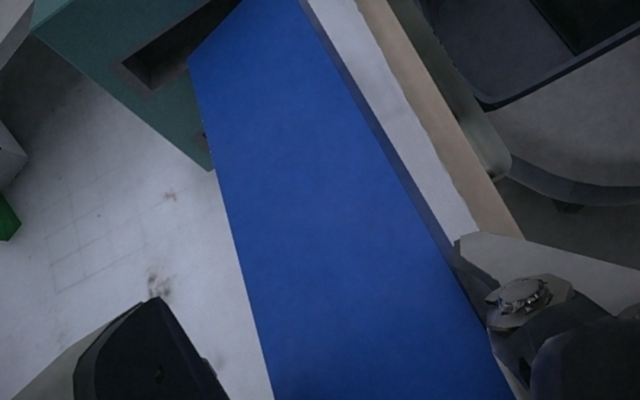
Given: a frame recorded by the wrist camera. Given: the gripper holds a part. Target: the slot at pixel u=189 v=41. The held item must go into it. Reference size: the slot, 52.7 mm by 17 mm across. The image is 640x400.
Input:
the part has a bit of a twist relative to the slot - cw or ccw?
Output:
ccw

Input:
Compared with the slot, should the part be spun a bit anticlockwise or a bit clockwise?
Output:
clockwise

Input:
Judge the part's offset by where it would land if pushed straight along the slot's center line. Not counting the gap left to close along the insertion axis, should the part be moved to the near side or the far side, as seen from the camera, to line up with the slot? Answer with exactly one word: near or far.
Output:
far

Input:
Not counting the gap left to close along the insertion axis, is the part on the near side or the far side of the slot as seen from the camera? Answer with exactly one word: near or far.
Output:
near

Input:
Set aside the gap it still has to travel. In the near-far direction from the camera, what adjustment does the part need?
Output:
Move it farther from the camera.

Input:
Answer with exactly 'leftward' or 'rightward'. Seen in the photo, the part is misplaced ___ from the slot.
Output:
rightward

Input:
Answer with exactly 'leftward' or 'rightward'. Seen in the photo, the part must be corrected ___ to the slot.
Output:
leftward

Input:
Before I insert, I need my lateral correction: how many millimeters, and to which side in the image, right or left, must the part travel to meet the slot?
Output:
21 mm, left

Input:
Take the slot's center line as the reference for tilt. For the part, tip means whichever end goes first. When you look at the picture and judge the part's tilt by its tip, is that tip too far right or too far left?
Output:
The tip is too far left.

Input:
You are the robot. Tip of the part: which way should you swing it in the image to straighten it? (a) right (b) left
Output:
a

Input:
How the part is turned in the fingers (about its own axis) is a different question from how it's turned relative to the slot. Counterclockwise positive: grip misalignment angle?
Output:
+14.4°
